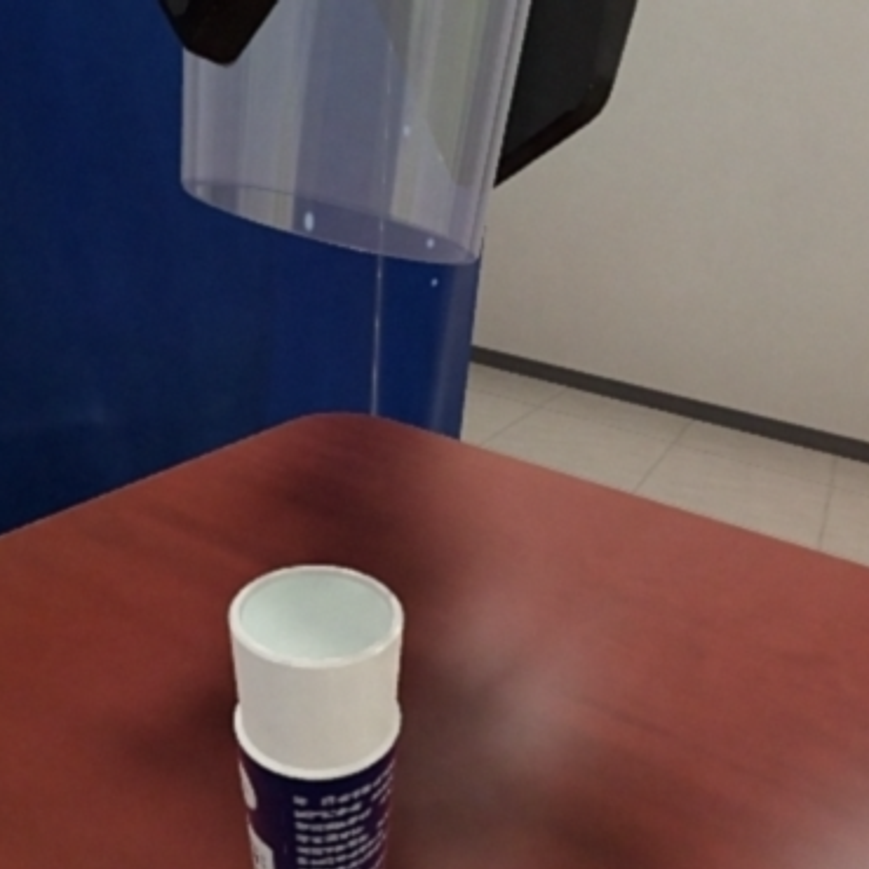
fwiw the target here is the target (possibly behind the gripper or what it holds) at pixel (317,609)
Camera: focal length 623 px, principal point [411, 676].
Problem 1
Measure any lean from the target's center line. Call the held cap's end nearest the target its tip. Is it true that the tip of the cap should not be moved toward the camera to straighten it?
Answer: Yes
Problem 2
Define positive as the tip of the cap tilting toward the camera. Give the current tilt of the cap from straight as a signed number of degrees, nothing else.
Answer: 12
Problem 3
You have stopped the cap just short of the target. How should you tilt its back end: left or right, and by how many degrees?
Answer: Left, 7°
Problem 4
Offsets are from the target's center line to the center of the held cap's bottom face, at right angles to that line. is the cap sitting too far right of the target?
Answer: yes
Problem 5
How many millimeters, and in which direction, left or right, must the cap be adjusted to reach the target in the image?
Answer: 2.0 mm, left
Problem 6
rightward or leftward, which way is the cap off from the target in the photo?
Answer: rightward
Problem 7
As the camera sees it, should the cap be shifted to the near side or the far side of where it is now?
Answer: the far side
